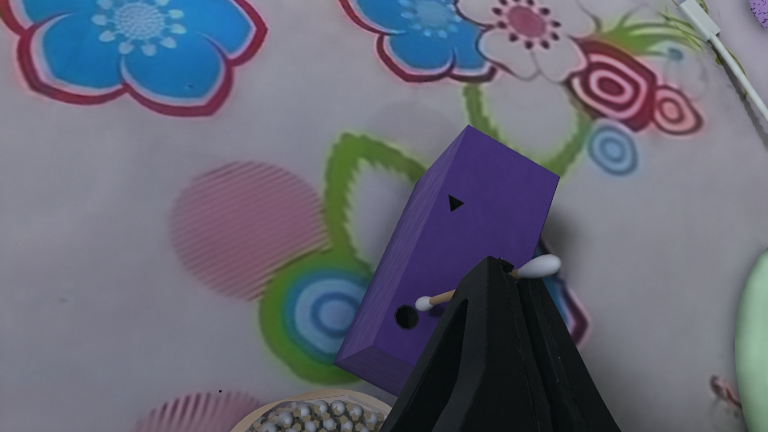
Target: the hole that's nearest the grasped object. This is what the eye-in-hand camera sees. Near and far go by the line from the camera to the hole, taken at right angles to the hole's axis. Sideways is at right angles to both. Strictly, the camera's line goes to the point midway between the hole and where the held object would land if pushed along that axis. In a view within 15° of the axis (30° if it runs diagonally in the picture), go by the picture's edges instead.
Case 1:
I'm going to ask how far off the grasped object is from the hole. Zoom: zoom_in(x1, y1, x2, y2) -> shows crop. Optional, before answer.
zoom_in(370, 260, 470, 360)
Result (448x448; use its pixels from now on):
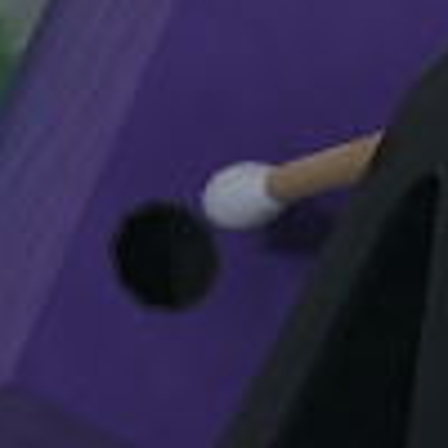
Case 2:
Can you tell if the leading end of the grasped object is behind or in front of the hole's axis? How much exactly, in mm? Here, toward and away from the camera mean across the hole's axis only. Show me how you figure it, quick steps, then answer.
Leading end at (220, 203), hole at (164, 256)
Gap along the axis ≈ 7.5 mm
Pushed straight in, it lands at (181, 225)
Its miss has a component of 29.4 px away from the viewer
Scale that way ≈ 14.14 px/mm
Offset = 29.4 / 14.14 = 2.1 mm
Answer: behind, 2.1 mm
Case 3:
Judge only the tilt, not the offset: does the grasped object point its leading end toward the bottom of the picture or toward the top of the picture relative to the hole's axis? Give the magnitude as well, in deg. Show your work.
Leading end at (220, 203)
20 mm back along its center line: (353, 163)
If it were straight, that would be at (341, 135)
The difference has a component of 29.5 px toward the bottom of the picture
At about 17.94 px/mm, that's 29.5 / 17.94 = 1.6 mm
Its back end leans asin(1.6 / 20) = 5° that way, so its leading end points toward the top of the picture
Answer: up, 5°
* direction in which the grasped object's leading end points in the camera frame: [-0.32, 0.25, 0.91]
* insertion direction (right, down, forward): [-0.29, 0.33, 0.90]
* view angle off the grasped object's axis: 23°
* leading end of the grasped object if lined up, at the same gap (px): (203, 235)
